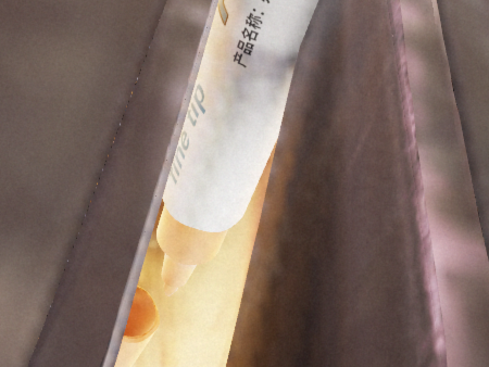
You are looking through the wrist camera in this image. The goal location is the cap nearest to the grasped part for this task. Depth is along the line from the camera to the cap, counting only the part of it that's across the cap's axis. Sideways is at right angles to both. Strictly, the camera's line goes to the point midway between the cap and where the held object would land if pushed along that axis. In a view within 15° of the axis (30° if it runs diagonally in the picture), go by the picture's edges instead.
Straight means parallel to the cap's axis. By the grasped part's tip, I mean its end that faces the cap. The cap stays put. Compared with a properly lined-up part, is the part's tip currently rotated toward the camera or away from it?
The tip is rotated 6° away from the camera.
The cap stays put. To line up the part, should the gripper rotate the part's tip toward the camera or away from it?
Rotate the tip 6° toward the camera.
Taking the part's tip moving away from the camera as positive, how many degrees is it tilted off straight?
6°
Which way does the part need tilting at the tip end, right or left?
Left
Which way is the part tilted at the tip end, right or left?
Right
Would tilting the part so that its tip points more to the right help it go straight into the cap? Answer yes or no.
no
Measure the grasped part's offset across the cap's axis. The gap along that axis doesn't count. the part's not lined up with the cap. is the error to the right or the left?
to the right
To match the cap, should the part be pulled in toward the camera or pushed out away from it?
Pulled in
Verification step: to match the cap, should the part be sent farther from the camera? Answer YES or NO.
NO
